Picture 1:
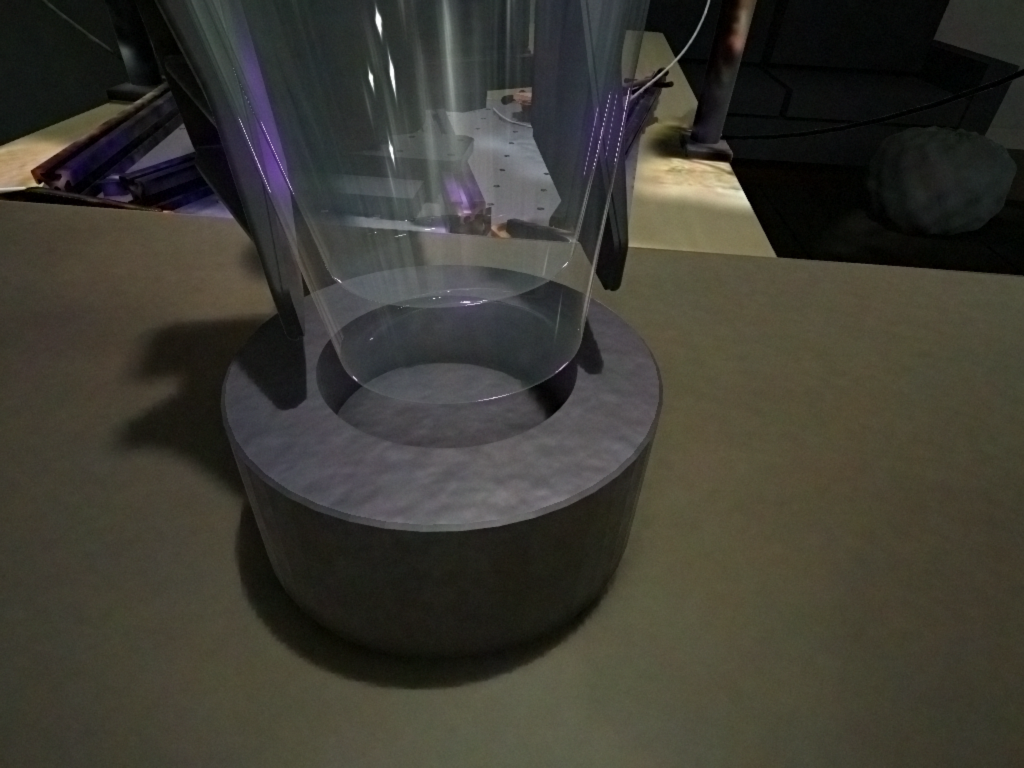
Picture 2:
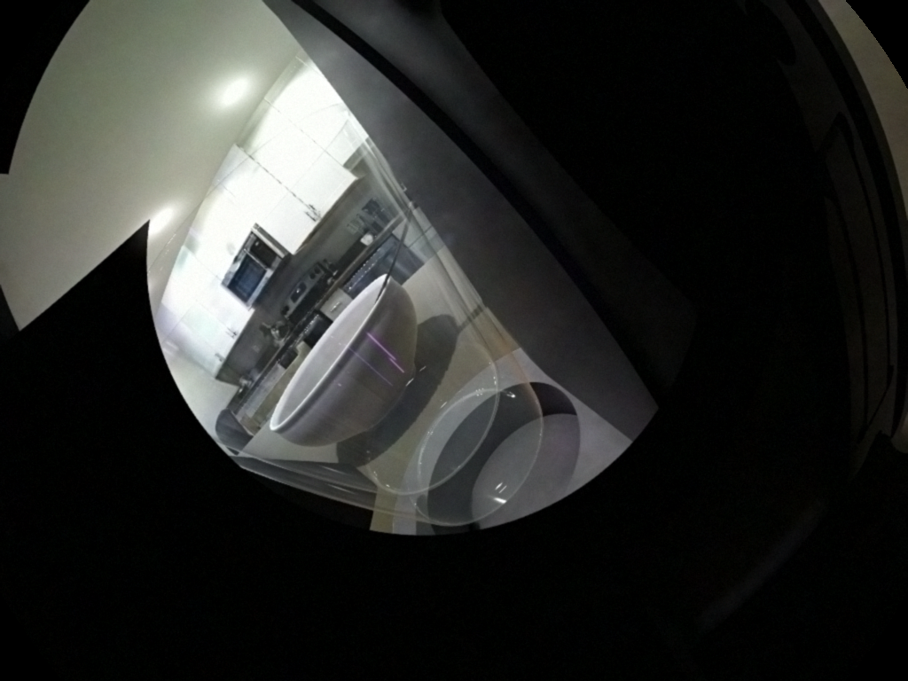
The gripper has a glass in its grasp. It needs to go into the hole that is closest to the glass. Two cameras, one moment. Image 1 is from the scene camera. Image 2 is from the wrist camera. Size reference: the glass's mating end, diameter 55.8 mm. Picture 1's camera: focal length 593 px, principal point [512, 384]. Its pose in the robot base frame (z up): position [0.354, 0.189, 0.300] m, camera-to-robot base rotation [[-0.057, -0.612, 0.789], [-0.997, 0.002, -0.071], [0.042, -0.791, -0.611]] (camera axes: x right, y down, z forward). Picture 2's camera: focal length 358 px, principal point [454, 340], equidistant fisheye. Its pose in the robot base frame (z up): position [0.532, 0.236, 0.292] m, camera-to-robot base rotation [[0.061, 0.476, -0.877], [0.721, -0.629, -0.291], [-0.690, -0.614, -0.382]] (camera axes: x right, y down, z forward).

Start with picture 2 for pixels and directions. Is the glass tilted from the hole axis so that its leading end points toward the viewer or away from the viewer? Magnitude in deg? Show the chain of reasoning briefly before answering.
If it were straight, the glass would be seen about 55° from end-on
It's seen about 47° from end-on
Its back end leans 55 - 47 = 8° toward the viewer, so its leading end points away from the viewer
Final answer: away, 8°
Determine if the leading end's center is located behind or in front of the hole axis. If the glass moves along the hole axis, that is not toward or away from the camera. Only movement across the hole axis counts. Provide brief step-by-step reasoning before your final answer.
Picture 2: leading end at [469, 446], hole at [494, 461]
Picture 1: leading end at [462, 341], hole at [449, 358]
Let g be the gap along the axis, d the offset away from picture 2's camera, and s the offset downward in picture 2
s ≈ 0.5 mm
In picture 2 it looks 8.6 mm out along the axis: 0.77 g + 0.64 d = 8.6
In picture 1 it looks 3.5 mm out along the axis: 0.82 g - 0.5 d + 0.28 s = 3.5
Solving: g = 7.1 mm, d = 4.9 mm
Final answer: behind
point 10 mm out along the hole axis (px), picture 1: [448, 320]
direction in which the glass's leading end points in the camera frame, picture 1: [0.05, 0.85, 0.52]
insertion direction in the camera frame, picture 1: [-0.04, 0.79, 0.61]
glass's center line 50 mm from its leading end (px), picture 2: [335, 343]
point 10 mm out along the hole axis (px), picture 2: [471, 446]
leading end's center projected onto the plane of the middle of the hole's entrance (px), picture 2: [484, 457]
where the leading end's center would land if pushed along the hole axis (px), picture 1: [462, 369]
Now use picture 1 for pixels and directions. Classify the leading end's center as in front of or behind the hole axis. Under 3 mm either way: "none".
in front
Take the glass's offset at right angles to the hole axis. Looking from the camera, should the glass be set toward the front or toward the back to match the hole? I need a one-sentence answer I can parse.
It should be set toward the back.
